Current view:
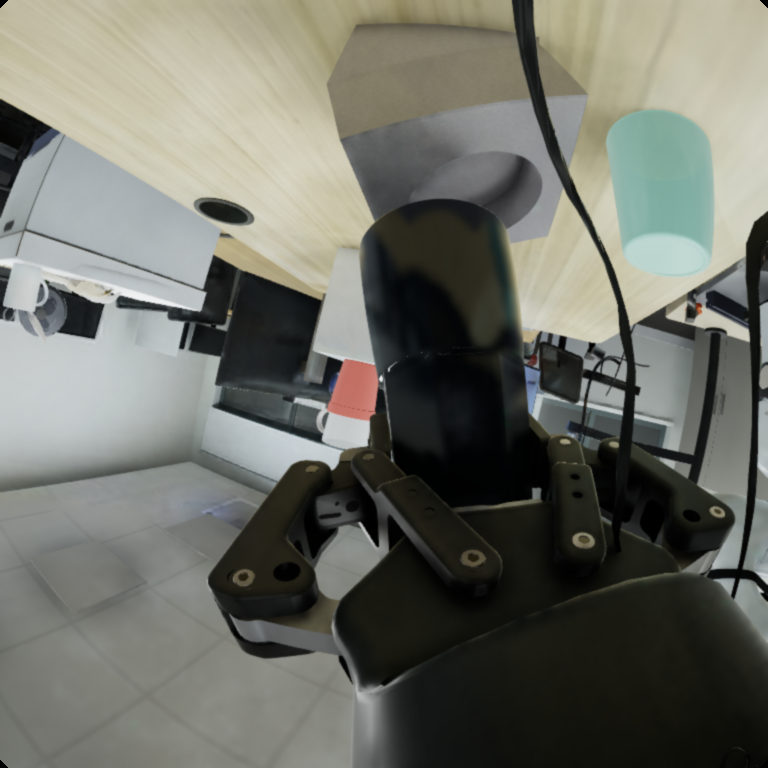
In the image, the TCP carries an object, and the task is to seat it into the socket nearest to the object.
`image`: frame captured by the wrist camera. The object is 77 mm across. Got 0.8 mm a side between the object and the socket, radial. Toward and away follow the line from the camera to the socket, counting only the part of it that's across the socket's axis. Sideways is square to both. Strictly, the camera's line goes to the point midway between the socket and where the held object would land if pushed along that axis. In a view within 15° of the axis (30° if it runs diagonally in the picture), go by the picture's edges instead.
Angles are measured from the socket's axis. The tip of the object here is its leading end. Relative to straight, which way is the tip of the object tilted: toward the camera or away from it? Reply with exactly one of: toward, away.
away

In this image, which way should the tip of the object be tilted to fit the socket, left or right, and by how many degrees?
Left, 6 degrees

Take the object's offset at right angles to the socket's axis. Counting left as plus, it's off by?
30 mm

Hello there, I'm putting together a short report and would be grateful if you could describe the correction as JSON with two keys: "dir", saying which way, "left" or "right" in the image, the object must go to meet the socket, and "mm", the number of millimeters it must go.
{"dir": "right", "mm": 30}
